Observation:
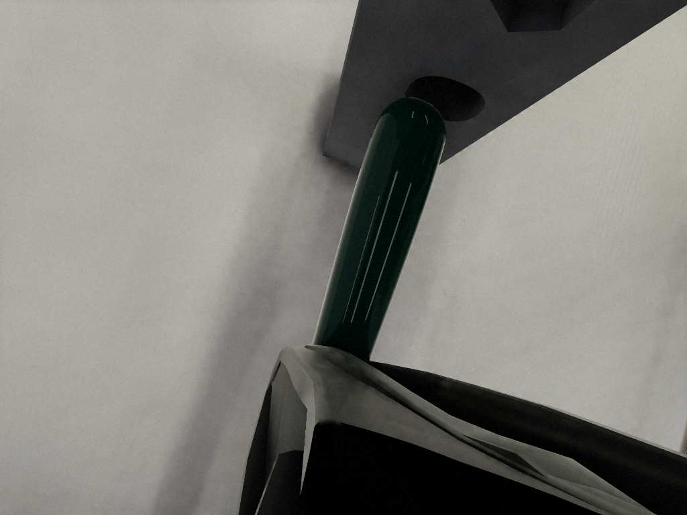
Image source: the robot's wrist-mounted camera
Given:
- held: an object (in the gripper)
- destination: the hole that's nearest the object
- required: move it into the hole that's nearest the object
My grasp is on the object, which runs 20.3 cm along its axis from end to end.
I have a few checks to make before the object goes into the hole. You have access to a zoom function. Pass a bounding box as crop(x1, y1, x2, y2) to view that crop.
crop(220, 0, 580, 360)
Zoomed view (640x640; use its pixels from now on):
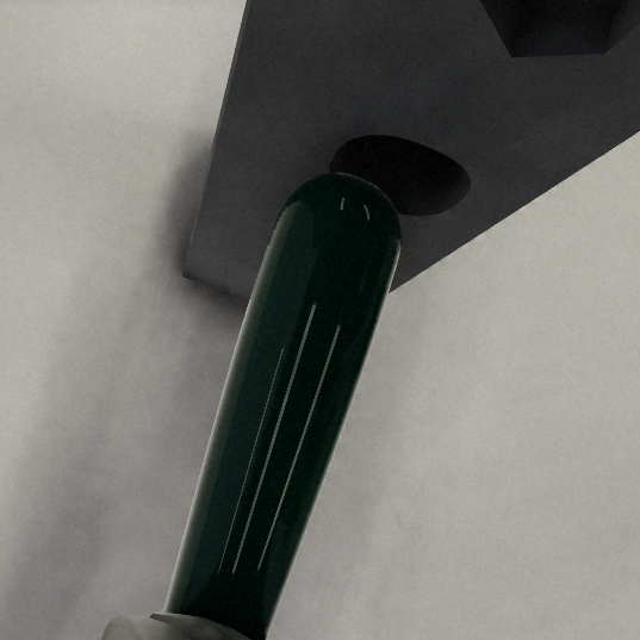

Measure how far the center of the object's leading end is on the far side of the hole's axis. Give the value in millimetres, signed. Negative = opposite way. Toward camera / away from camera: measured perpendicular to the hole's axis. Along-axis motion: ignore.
-2.0

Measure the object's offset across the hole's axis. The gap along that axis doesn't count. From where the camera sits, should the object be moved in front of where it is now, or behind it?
behind

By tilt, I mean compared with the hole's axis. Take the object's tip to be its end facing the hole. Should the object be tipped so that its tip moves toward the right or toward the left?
Its tip should move toward the left.

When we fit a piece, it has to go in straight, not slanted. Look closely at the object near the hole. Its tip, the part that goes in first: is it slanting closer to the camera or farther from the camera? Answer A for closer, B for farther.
A

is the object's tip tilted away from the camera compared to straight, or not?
no
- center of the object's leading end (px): (354, 183)
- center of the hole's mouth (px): (397, 179)
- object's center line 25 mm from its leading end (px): (291, 381)
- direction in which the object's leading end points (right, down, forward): [0.30, -0.95, -0.02]
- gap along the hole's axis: 2.7 mm
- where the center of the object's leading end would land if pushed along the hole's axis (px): (360, 162)
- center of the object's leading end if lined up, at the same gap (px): (392, 200)
